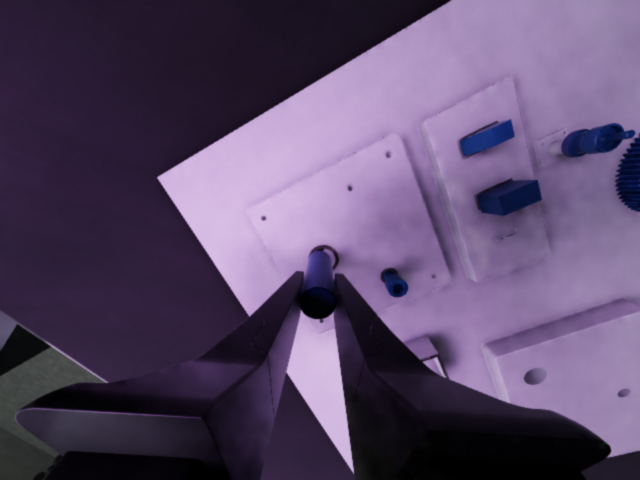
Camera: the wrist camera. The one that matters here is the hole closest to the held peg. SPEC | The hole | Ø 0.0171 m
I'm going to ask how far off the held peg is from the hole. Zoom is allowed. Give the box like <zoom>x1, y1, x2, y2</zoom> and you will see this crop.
<zoom>280, 240, 380, 340</zoom>
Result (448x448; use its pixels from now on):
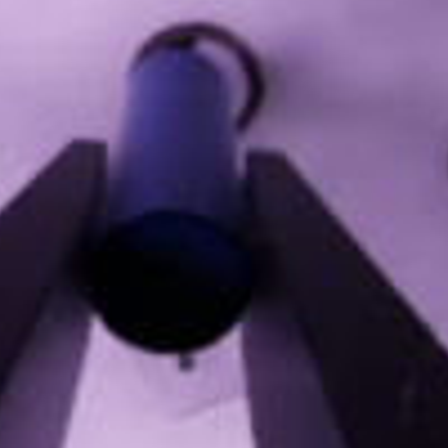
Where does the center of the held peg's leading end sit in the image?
(178, 97)
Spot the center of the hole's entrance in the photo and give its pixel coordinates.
(194, 88)
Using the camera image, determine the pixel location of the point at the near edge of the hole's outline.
(198, 37)
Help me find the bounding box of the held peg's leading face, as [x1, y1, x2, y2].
[125, 46, 231, 145]
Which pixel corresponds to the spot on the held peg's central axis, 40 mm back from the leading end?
(172, 236)
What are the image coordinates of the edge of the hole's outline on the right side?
(248, 93)
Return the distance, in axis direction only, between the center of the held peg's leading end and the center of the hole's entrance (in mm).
8 mm
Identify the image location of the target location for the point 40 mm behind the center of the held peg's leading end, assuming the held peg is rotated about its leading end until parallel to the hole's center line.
(164, 234)
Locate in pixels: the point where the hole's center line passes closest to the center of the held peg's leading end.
(193, 106)
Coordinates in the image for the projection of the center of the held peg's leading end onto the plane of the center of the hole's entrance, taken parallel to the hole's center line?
(179, 79)
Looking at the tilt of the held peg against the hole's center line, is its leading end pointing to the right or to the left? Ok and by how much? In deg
left, 1°
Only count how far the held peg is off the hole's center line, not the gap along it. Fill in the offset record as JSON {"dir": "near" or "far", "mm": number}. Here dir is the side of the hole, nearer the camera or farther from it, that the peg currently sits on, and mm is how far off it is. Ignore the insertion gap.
{"dir": "near", "mm": 1}
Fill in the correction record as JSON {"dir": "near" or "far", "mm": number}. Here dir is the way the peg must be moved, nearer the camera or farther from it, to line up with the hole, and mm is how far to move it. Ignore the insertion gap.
{"dir": "far", "mm": 1}
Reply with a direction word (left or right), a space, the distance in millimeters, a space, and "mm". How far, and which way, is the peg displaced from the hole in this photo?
left 2 mm
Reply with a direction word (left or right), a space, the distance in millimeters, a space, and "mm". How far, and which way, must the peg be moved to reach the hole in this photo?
right 2 mm
